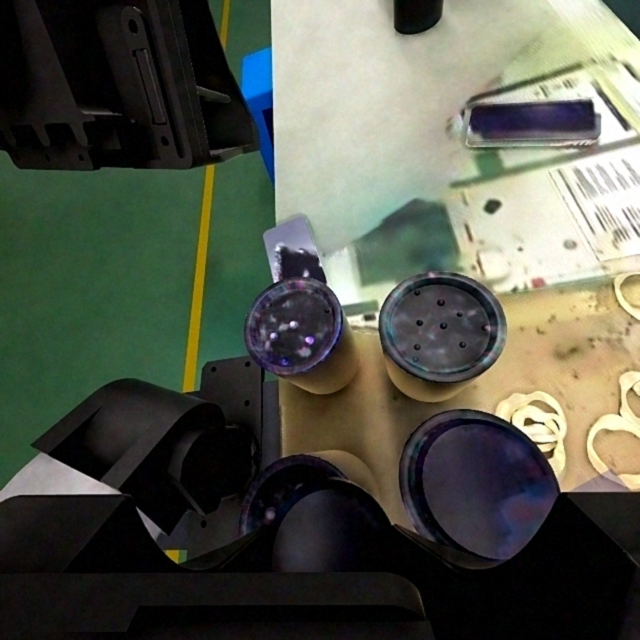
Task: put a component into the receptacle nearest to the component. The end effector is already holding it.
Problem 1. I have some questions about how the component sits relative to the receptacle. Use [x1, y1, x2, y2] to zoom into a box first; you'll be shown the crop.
[190, 320, 510, 640]
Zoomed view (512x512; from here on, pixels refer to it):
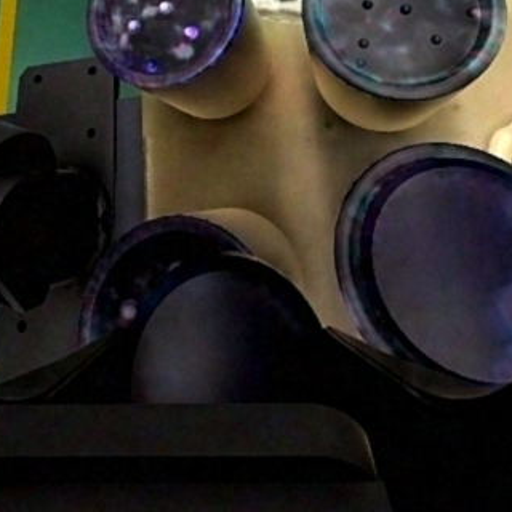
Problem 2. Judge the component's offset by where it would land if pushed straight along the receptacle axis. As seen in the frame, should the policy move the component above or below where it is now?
Above
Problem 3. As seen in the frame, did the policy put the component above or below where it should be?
Below
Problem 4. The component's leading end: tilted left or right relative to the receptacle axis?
Left
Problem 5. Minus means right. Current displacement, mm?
-19.1 mm
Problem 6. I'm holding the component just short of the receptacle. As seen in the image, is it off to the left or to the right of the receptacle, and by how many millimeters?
To the right, 19.1 mm
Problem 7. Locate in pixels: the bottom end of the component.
(225, 360)
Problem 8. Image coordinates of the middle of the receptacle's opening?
(174, 336)
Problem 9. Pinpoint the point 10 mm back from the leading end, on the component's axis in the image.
(226, 371)
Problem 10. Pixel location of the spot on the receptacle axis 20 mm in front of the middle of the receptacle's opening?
(153, 355)
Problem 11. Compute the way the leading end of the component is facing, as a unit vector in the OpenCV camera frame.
[0.00, 0.40, 0.92]
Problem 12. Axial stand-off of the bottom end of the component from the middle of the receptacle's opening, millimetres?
9.0 mm
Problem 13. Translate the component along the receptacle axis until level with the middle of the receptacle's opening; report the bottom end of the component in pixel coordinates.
(231, 351)
